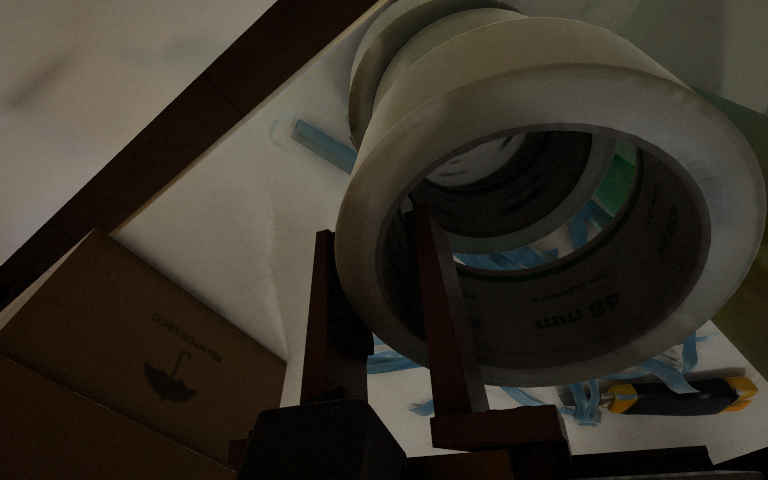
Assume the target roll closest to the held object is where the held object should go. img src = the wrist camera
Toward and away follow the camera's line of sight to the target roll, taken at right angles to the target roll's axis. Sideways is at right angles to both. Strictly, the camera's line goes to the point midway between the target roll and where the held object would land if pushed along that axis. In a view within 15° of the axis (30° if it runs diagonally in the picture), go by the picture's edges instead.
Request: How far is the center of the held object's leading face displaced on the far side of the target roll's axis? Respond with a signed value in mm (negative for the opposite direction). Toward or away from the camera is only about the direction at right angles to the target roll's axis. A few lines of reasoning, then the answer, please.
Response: Leading end at (510,184), target roll at (495,159)
Gap along the axis ≈ 36.5 mm
Pushed straight on, it lands at (486,143)
Its miss has a component of 18.9 px towards the camera
Scale that way ≈ 2.07 px/mm
Offset = 18.9 / 2.07 = 9.1 mm
=> -9.1

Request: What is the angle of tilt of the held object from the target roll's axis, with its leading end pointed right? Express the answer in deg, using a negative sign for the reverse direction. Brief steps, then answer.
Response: Leading end at (510,184)
30 mm back along its center line: (521,235)
If it were straight, that would be at (538,232)
The difference has a component of 15.6 px left
At about 3.52 px/mm, that's 15.6 / 3.52 = 4.4 mm
Its rear end leans asin(4.4 / 30) = 8° that way, so its leading end points right
=> 8
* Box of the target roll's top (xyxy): [373, 26, 620, 256]
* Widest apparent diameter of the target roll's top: 258 px
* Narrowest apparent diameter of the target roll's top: 214 px
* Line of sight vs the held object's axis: 32°
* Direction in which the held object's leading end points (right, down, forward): [0.11, -0.61, 0.79]
